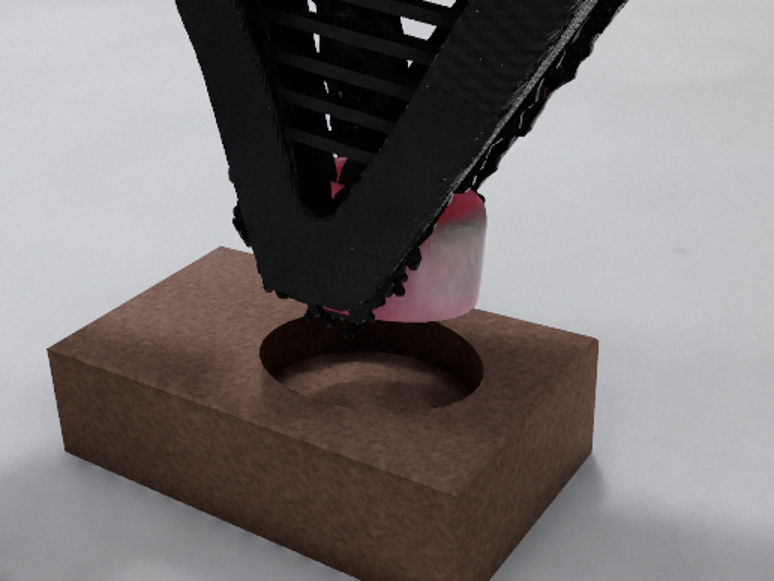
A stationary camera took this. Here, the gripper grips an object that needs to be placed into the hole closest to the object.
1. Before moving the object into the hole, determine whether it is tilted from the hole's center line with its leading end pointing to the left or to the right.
Left
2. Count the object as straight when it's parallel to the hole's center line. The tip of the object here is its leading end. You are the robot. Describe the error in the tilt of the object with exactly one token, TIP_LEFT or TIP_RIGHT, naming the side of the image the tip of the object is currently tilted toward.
TIP_LEFT
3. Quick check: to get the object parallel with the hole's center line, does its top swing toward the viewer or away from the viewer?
Toward
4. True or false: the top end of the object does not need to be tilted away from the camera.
True
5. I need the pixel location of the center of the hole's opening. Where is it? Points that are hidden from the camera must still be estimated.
[371, 355]
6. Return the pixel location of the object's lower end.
[367, 275]
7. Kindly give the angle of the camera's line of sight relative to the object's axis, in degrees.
66°
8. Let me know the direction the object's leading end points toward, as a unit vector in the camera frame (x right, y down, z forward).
[0.00, 0.92, 0.40]
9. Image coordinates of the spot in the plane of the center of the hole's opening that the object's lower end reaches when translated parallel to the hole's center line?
[370, 354]
